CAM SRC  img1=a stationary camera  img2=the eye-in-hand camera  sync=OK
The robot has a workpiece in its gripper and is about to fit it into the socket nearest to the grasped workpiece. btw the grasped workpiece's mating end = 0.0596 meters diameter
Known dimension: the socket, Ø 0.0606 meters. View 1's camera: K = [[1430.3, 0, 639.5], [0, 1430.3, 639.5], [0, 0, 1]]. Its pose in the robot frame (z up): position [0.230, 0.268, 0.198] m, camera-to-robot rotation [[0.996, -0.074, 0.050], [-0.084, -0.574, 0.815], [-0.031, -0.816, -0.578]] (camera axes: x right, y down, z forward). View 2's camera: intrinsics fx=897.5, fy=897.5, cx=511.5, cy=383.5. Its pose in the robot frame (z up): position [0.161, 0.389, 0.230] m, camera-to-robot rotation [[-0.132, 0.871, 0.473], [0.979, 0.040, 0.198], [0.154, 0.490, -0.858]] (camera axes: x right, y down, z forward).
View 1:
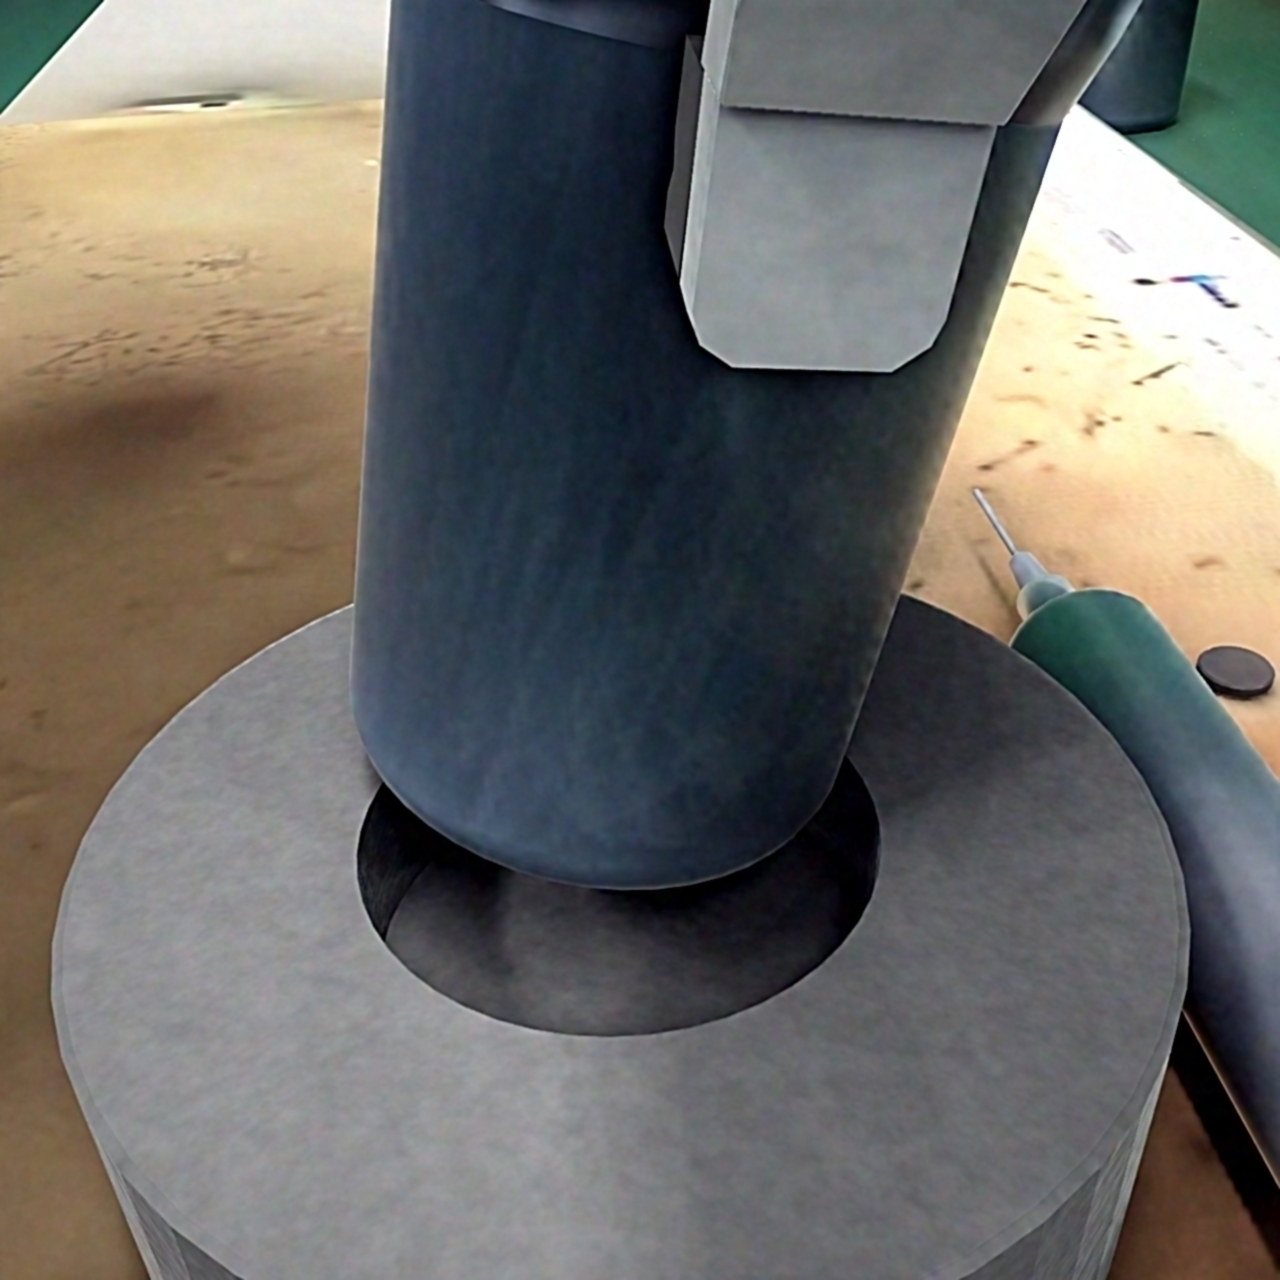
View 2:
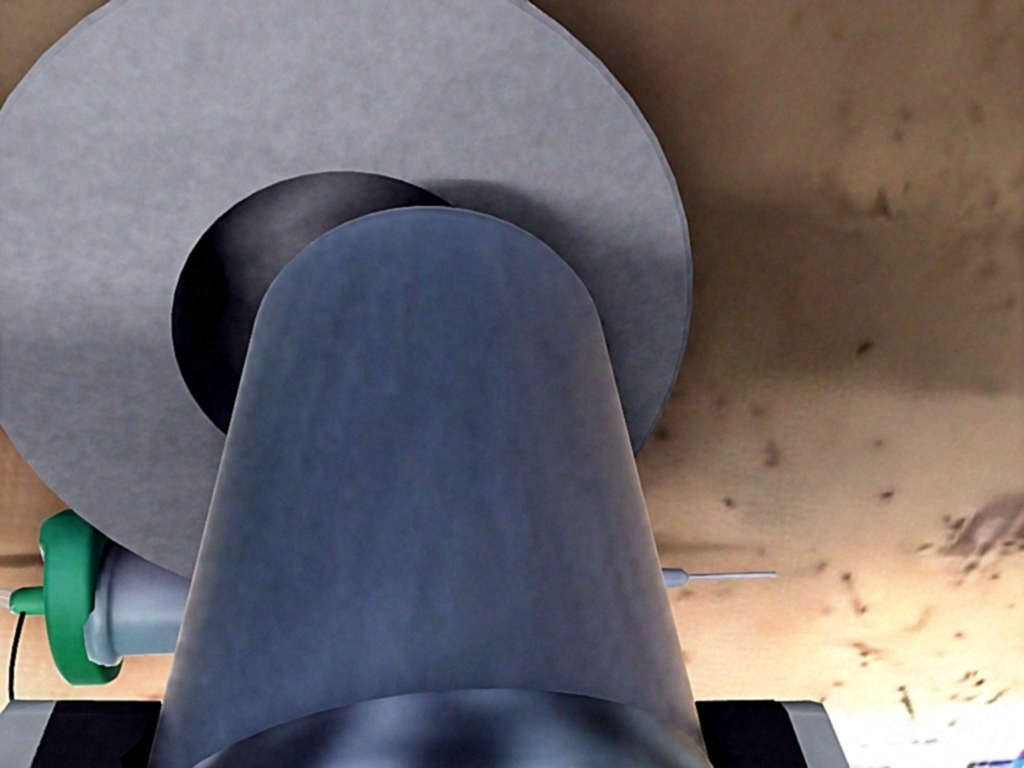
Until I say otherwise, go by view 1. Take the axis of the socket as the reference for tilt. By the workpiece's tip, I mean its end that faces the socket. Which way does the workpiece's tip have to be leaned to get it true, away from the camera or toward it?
Toward
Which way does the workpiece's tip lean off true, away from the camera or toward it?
Away
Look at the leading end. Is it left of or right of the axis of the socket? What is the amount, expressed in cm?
0.19 cm left
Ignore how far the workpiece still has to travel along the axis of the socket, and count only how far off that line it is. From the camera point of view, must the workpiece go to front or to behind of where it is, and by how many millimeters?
To front, 13.7 mm
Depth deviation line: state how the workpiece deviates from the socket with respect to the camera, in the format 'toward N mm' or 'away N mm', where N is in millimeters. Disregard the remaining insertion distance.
away 13.7 mm
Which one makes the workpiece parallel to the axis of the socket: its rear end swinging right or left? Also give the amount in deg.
11° left
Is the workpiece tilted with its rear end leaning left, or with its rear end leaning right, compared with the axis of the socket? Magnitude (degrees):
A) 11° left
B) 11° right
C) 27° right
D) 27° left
B
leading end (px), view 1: (595, 718)
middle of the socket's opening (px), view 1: (618, 827)
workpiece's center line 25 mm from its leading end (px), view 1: (629, 550)
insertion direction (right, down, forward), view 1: [0.03, 0.82, 0.58]
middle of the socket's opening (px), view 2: (350, 338)
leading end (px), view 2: (430, 349)
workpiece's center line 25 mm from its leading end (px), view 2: (431, 449)
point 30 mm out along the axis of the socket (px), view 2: (350, 428)
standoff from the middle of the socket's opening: 0.56 cm
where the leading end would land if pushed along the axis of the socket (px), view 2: (428, 334)
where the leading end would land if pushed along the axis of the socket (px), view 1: (598, 753)
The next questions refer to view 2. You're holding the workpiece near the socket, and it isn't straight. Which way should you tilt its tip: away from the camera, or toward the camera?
away
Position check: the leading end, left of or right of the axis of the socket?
right
